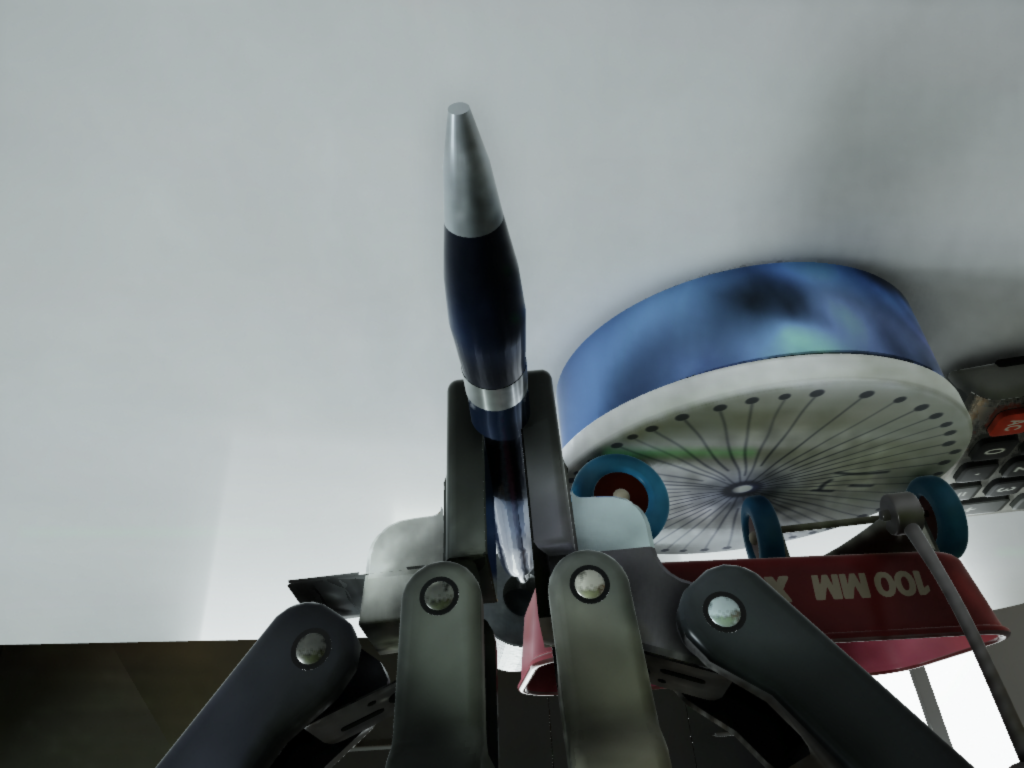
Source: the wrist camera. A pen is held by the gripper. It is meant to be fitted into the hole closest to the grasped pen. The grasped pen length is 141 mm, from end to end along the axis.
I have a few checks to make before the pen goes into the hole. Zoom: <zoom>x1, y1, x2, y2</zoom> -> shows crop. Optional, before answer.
<zoom>440, 500, 590, 650</zoom>
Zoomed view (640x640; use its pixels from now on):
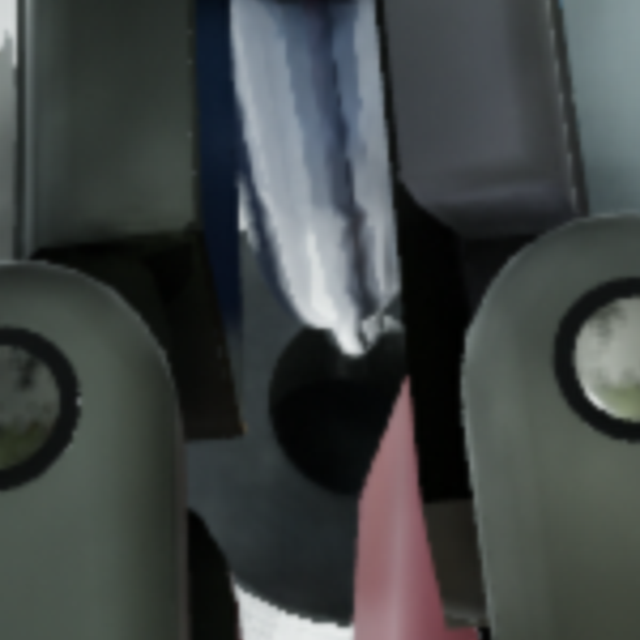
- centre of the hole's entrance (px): [357, 401]
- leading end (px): [354, 328]
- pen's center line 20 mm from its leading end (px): [337, 206]
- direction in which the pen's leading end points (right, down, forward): [0.06, 0.59, 0.80]
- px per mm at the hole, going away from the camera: 15.1
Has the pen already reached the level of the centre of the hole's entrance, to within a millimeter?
no
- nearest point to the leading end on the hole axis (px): [366, 374]
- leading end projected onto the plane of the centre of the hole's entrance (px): [345, 356]
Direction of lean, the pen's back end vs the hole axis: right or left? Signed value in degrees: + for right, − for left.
-9
